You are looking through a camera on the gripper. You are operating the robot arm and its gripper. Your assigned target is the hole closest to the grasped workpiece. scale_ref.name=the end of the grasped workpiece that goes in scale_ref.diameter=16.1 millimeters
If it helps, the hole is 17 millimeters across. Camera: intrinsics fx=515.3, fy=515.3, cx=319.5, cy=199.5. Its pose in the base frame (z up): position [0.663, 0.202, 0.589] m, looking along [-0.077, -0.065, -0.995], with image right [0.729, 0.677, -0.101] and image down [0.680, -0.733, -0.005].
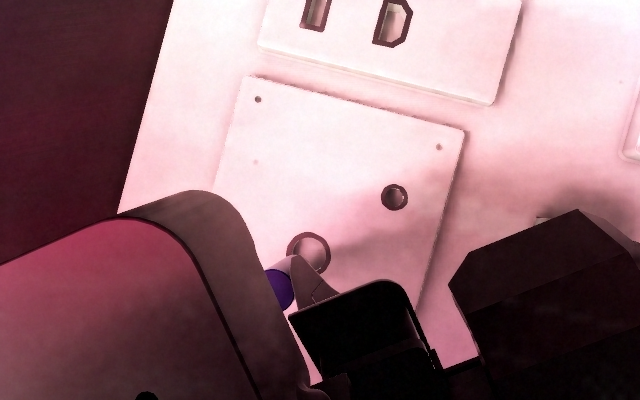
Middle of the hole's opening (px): (308, 255)
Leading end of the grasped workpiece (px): (295, 272)
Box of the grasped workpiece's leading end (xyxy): [277, 254, 312, 290]
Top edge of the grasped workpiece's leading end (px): (295, 254)
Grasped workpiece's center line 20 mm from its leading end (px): (287, 278)
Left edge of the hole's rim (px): (290, 255)
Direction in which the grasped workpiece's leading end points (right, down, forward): [0.12, 0.00, 0.99]
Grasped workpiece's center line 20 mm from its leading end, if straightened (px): (287, 278)
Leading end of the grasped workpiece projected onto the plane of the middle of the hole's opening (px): (300, 267)

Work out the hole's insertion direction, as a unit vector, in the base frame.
[0.00, 0.00, -1.00]

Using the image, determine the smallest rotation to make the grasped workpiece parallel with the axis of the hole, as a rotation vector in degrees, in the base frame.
[-1, 1, 0]

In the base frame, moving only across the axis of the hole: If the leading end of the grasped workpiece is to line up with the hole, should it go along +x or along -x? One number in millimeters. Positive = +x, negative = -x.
-1.2

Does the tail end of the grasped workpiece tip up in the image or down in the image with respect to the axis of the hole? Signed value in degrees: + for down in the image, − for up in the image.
0

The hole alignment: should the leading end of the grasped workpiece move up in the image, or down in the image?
Up

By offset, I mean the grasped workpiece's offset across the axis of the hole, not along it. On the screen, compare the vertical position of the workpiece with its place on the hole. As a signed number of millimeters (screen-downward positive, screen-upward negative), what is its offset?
+6.0 mm

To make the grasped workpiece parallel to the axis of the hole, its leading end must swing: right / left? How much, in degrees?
1° left
